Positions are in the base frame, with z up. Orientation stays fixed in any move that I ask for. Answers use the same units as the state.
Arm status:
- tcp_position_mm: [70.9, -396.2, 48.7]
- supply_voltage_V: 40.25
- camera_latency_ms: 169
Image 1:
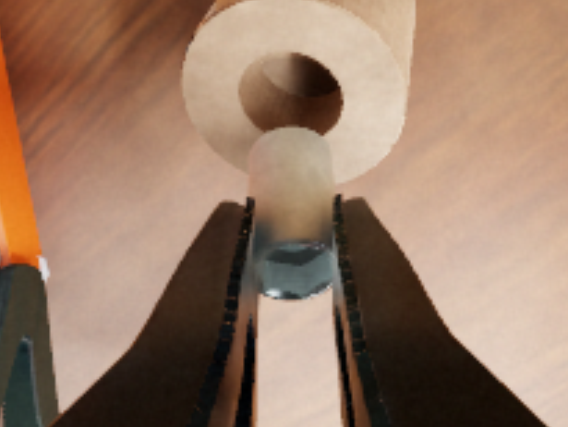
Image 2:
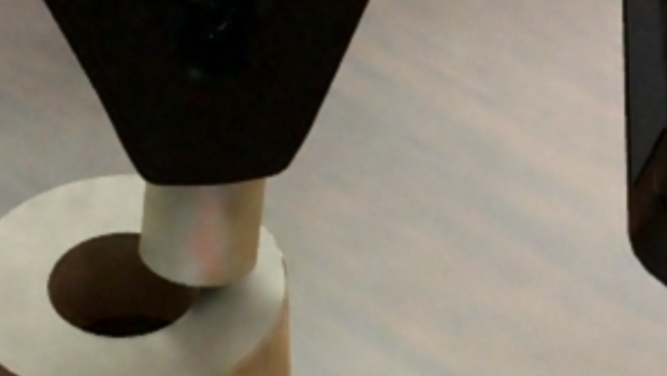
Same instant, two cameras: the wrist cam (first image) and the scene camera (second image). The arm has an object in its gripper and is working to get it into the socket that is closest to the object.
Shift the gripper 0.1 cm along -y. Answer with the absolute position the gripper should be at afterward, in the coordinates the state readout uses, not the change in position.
[70.9, -397.2, 48.7]
